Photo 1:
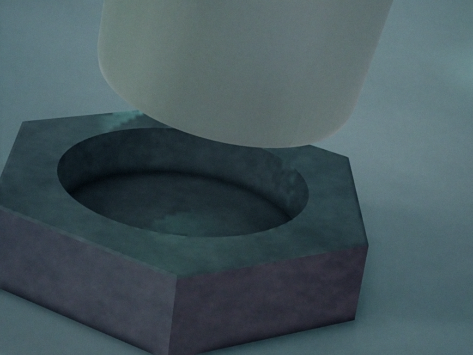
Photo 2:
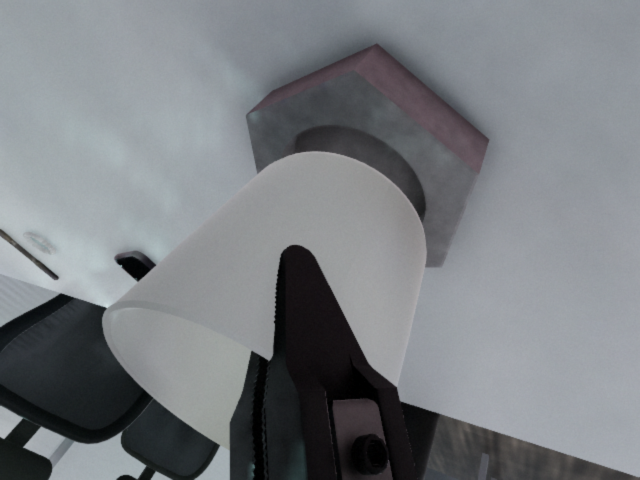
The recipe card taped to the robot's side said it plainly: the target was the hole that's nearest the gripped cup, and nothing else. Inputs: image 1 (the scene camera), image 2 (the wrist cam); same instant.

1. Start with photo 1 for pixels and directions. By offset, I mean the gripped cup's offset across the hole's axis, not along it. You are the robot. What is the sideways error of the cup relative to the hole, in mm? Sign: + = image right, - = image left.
+9 mm

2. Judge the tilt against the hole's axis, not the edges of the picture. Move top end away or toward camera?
away

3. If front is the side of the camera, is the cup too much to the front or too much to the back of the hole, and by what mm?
Too much to the front, 15 mm.

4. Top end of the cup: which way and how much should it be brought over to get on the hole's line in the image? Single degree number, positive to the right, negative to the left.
-5.9°
